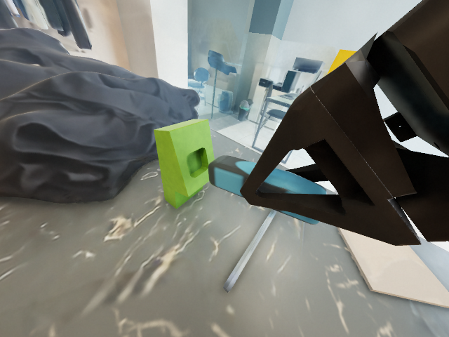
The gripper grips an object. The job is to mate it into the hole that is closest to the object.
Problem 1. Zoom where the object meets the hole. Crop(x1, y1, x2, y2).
crop(190, 120, 340, 270)
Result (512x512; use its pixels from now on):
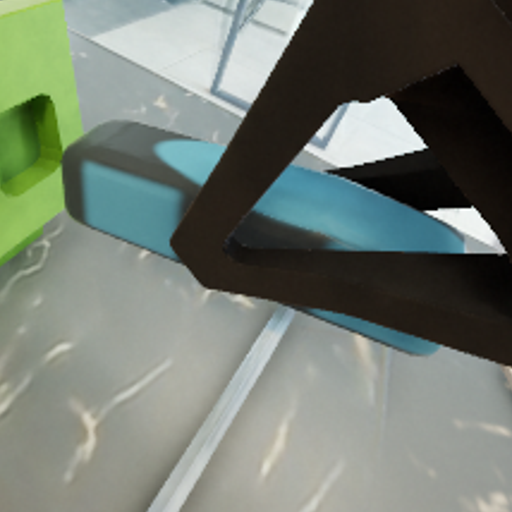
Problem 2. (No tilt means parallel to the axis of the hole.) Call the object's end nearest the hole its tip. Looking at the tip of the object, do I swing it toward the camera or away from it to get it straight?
Away
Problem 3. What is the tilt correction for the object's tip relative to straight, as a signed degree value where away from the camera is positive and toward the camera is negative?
+7°
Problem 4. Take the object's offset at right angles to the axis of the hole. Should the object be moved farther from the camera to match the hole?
No
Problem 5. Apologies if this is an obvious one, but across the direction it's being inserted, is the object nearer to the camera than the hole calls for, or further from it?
further
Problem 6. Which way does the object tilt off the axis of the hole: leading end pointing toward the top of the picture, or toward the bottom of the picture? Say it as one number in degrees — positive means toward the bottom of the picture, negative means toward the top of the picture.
-4
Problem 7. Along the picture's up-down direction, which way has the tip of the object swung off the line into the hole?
Upward
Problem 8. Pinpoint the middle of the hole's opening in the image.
x=28, y=145
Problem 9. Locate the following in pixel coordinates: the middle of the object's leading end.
x=83, y=164
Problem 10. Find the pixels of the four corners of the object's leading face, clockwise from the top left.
x=55, y=149, x=104, y=115, x=105, y=177, x=61, y=215
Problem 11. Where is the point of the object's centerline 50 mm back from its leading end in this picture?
x=253, y=221
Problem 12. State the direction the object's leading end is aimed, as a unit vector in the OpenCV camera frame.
[-0.85, -0.27, 0.46]
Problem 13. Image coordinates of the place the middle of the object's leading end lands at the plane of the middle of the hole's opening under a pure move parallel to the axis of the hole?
x=38, y=153
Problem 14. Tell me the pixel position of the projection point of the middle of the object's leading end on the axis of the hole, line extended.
x=73, y=156
